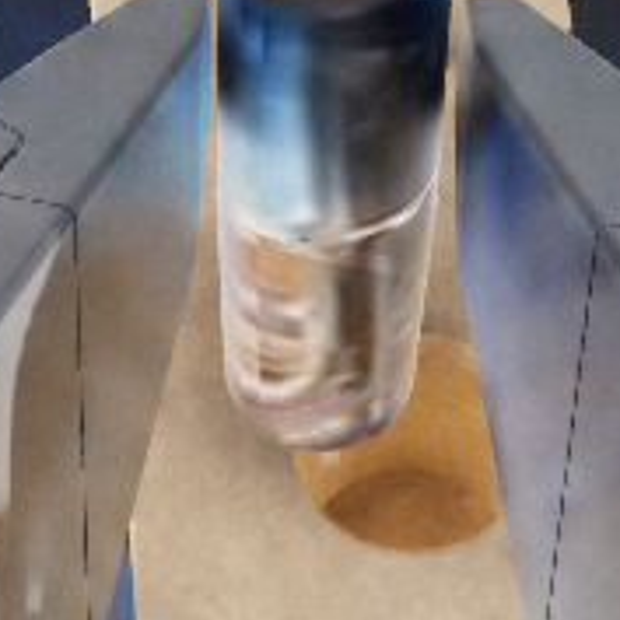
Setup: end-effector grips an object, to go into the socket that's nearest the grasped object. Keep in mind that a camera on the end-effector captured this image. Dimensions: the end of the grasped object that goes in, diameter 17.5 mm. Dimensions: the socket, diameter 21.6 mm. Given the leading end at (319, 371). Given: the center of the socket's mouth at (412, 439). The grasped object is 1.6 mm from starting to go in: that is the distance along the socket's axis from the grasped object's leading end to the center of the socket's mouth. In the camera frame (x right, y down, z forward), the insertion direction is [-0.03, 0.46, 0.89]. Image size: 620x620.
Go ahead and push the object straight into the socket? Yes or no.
No. Shift the object 0.0084 m right and 0.0059 m to the near side. Then push it straight in.
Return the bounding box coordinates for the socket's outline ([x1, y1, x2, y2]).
[292, 331, 531, 551]
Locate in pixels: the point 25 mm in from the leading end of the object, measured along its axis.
(325, 240)
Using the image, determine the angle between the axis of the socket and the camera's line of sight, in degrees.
23.8
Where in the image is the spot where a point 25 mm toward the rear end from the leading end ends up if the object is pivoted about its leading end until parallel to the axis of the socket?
(315, 242)
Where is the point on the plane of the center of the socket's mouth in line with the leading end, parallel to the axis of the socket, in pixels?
(320, 379)
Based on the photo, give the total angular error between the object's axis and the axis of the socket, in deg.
1.8
